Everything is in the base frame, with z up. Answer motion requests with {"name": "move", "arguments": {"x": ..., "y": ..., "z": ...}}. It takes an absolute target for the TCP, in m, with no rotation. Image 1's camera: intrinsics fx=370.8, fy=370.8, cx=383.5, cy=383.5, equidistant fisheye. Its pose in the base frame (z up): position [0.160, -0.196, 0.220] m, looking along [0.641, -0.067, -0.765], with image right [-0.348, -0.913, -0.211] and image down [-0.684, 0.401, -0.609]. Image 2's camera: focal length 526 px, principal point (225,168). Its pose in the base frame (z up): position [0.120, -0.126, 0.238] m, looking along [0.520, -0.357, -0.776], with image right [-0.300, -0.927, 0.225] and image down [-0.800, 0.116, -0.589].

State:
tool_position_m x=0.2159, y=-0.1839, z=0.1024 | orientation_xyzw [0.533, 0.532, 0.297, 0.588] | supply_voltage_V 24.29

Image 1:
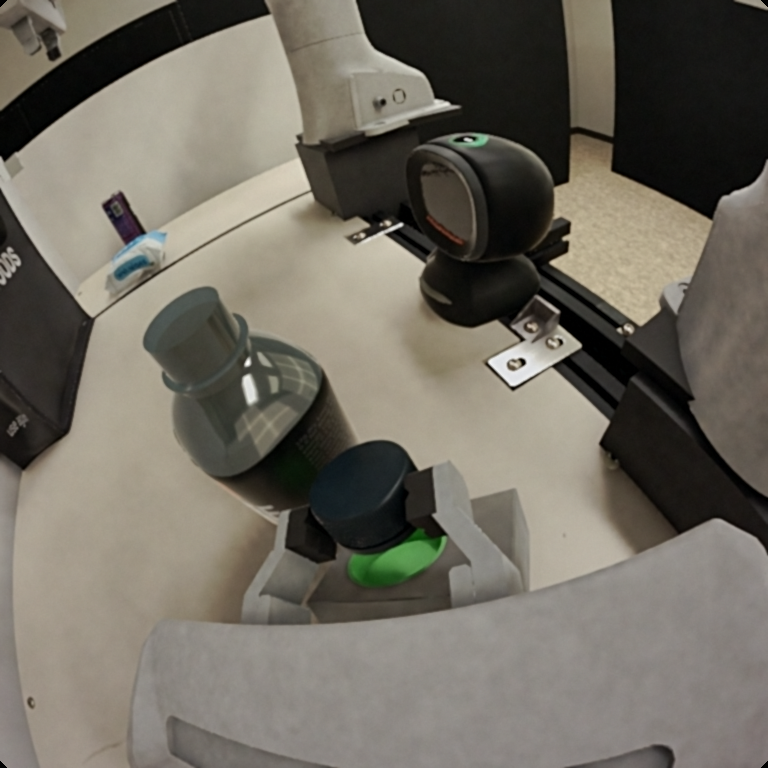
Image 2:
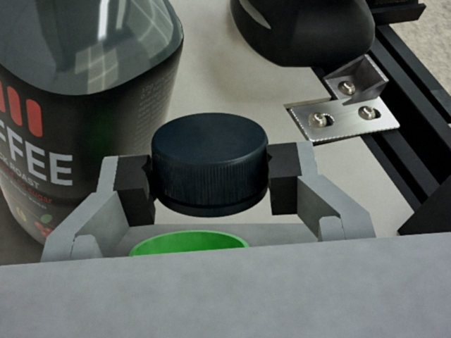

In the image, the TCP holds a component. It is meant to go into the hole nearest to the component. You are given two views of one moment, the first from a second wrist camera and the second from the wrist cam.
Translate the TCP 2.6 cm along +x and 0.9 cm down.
{"name": "move", "arguments": {"x": 0.2419, "y": -0.1839, "z": 0.0934}}
